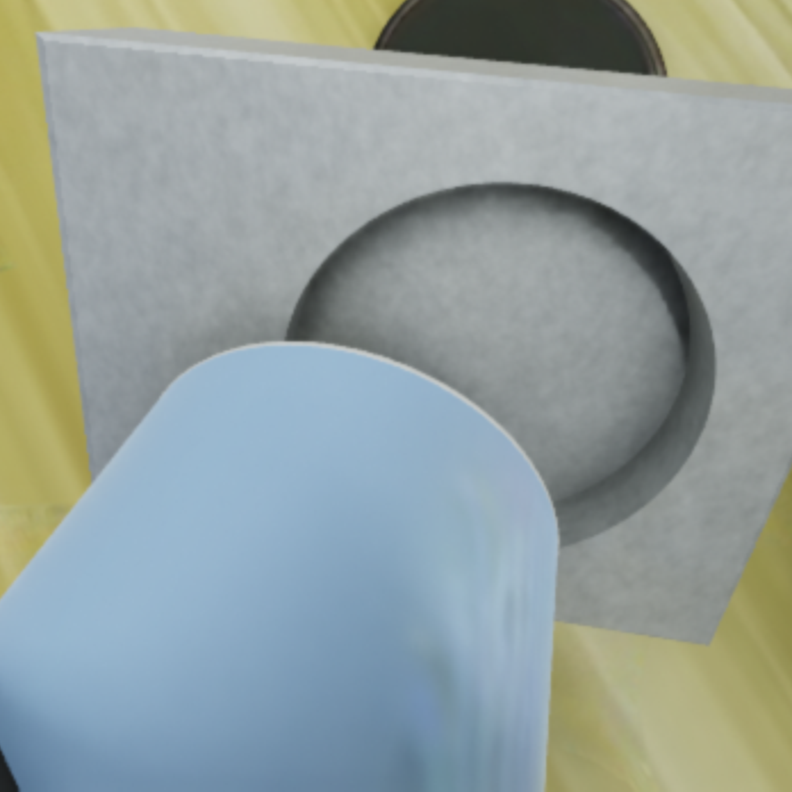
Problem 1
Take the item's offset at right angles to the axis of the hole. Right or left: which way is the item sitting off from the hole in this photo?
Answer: left
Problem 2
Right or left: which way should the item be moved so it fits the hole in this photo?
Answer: right
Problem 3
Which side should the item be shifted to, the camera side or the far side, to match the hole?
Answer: The camera side, 20.7 mm.
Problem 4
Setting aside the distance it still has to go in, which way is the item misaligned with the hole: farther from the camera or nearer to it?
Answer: Farther
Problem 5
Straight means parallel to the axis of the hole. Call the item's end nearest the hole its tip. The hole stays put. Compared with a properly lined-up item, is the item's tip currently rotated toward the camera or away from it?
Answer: The tip is rotated 9° toward the camera.
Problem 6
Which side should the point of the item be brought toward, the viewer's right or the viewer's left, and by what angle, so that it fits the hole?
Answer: The viewer's left, 8°
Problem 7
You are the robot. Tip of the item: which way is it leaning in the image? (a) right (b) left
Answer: a
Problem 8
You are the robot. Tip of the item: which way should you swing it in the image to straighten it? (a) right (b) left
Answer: b
